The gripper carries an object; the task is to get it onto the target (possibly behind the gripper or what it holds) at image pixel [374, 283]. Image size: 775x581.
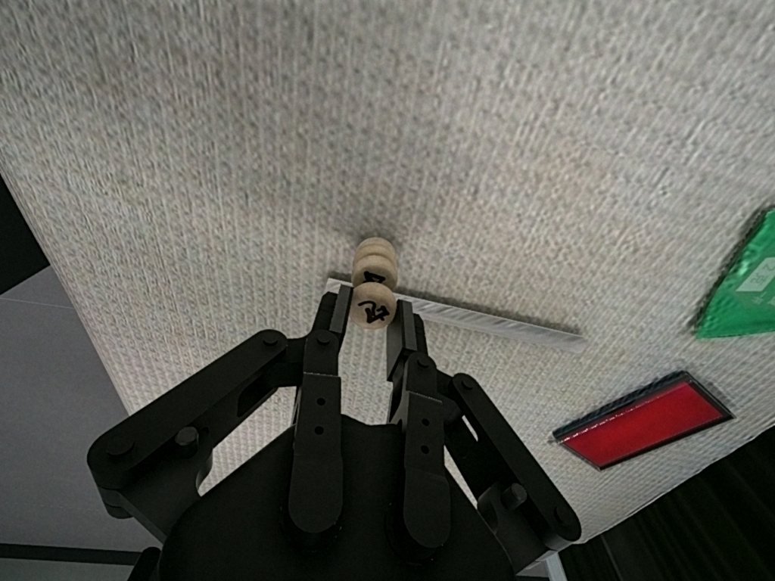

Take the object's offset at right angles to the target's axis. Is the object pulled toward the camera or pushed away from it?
pushed

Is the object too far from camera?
Yes

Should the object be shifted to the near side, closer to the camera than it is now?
Yes
